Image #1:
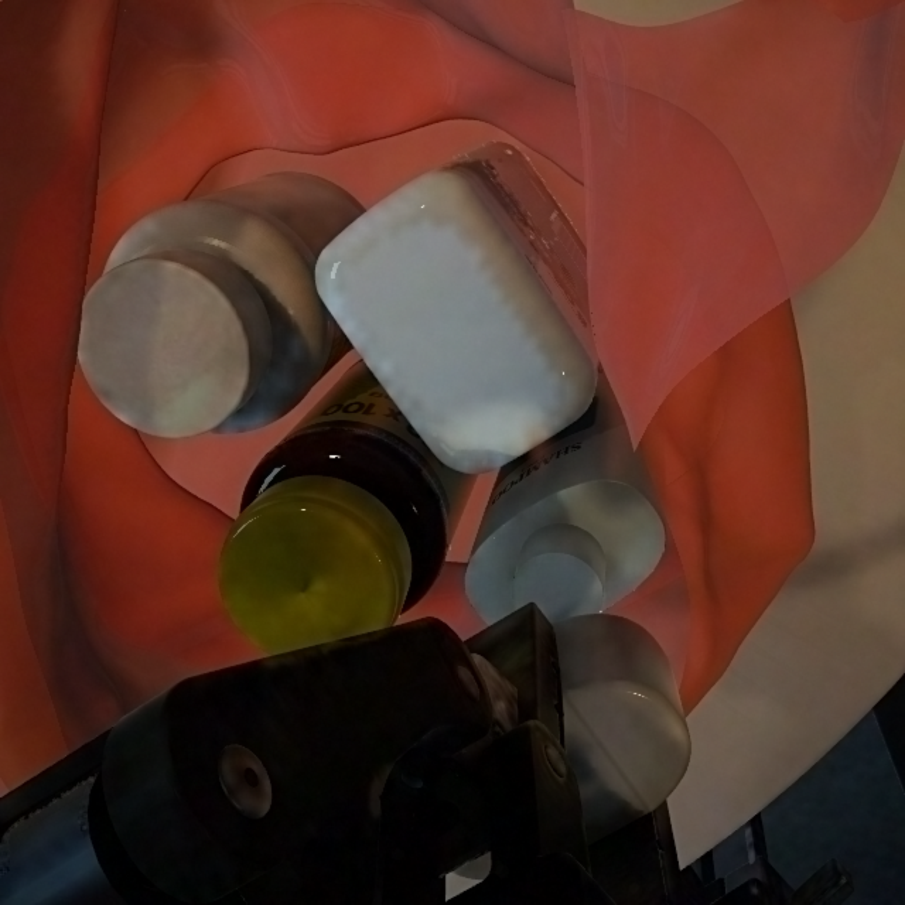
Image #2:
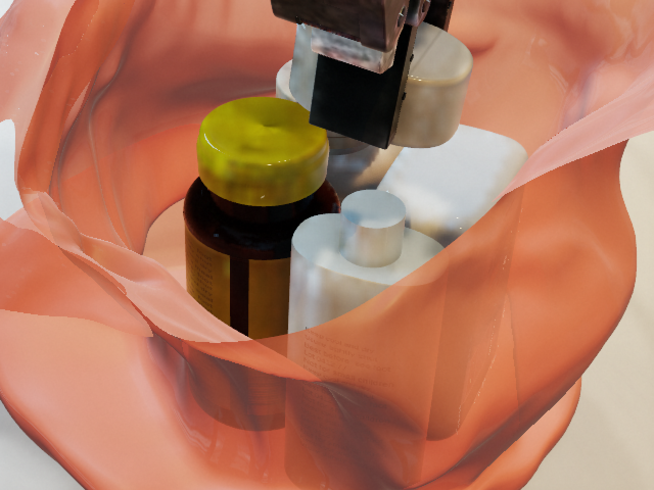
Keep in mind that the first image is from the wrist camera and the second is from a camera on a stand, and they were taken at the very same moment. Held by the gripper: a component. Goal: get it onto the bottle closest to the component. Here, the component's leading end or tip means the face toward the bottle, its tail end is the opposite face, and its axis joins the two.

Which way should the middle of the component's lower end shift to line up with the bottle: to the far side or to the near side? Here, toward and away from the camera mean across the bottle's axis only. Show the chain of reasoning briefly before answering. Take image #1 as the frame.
Image #1: leading end at (542, 710), bottle at (556, 594)
Image #2: leading end at (373, 103), bottle at (373, 208)
Let g be the gap along the axis, d the offset away from image #1's camera, and s the offset to the right in image #1
s ≈ 1.0 mm
In image #1 it looks 19.4 mm out along the axis: 0.47 g + 0.88 d = 19.4
In image #2 it looks 27.1 mm out along the axis: 0.81 g - 0.29 d - 0.52 s = 27.1
Solving: g = 35.3 mm, d = 3.2 mm
Answer: near side

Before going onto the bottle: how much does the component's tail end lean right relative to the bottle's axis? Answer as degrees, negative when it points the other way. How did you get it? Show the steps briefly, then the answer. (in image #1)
Leading end at (542, 710)
10 mm back along its center line: (544, 745)
If it were straight, that would be at (536, 745)
The difference has a component of 7.8 px right
At about 6.36 px/mm, that's 7.8 / 6.36 = 1.2 mm
Its tail end leans asin(1.2 / 10) = 7° that way, so its leading end points left
Answer: +7

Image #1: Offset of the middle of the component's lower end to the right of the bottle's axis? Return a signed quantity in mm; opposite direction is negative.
+1.0
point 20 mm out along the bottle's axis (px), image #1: (547, 646)
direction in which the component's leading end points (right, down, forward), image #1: [0.05, -0.33, 0.94]
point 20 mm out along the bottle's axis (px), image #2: (378, 148)
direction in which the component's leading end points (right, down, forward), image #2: [-0.13, 0.72, 0.69]
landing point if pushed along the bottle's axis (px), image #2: (365, 212)
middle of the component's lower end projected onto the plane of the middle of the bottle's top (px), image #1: (559, 609)
